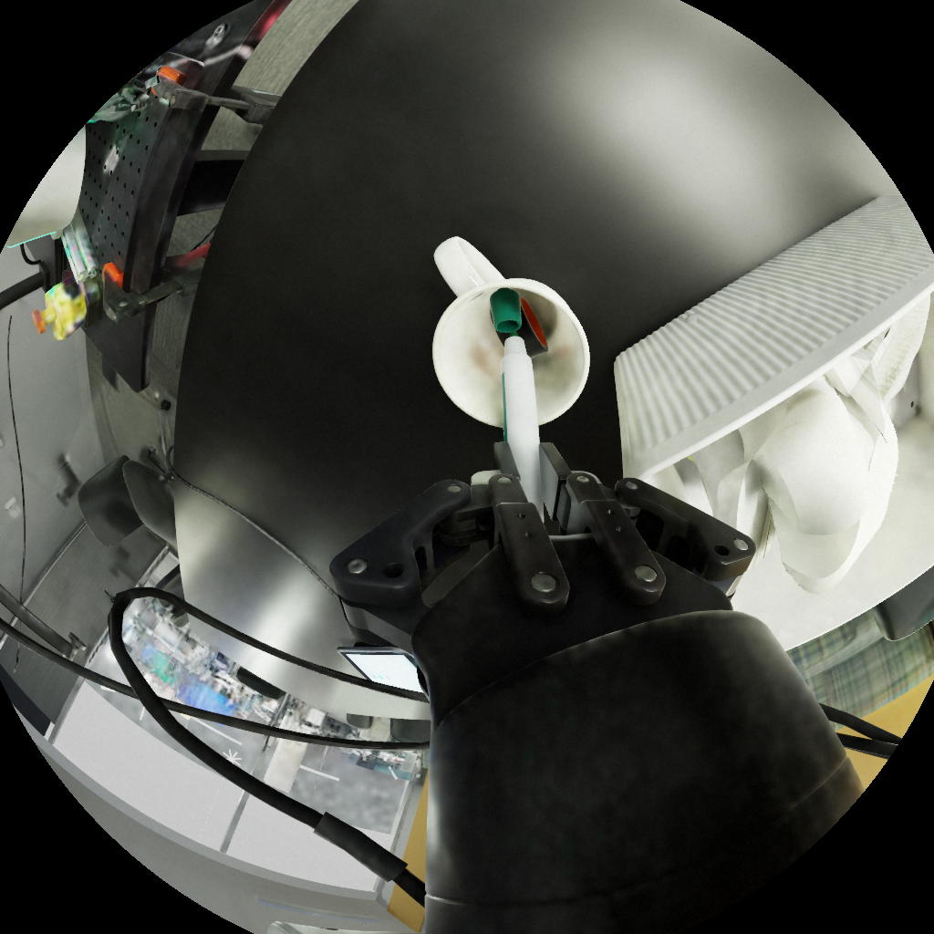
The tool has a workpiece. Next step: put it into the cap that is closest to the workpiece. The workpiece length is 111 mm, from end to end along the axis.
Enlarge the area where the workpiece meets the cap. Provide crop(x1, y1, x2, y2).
crop(440, 280, 570, 410)
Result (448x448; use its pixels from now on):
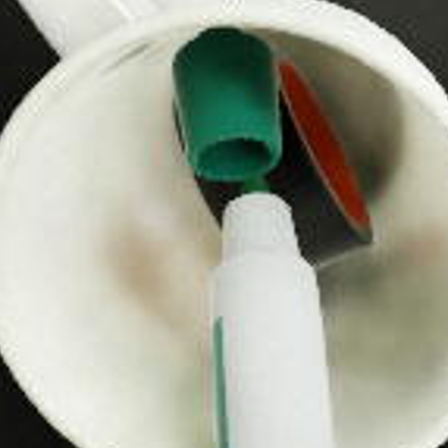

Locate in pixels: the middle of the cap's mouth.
[234, 159]

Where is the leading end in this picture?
[254, 179]

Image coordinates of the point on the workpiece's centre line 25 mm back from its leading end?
[264, 298]

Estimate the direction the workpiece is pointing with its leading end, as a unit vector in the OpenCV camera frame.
[0.00, -0.95, 0.30]

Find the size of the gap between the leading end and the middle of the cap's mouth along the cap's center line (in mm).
6.7

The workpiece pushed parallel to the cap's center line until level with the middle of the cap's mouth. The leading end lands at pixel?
[251, 148]

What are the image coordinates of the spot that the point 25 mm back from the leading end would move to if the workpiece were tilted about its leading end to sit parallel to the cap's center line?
[264, 308]

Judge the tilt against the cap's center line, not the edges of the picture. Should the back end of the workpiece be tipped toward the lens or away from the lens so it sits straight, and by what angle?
Away from the lens, 7°

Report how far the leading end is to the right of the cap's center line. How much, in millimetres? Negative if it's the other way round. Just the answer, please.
3.1

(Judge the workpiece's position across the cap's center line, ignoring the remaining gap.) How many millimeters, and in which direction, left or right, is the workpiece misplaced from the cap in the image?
3.1 mm, right
